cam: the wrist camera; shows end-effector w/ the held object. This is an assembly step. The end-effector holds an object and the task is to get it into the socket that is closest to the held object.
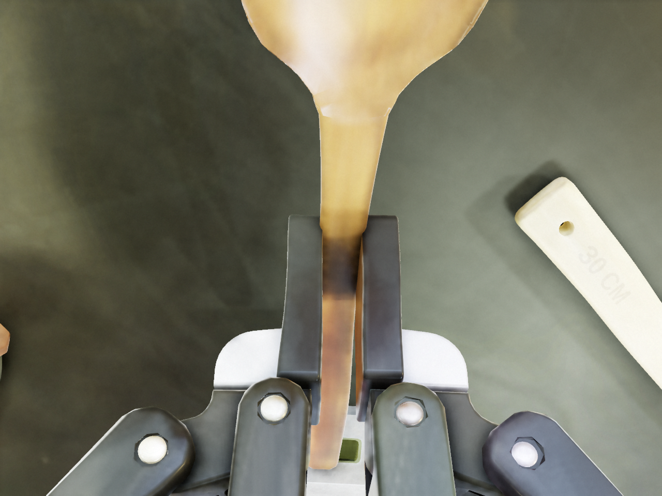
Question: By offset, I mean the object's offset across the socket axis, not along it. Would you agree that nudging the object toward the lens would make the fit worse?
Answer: Yes
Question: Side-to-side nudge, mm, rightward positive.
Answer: 6.2 mm
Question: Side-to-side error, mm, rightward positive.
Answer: -6.2 mm
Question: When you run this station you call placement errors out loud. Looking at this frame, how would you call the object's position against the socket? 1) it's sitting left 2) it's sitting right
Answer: 1
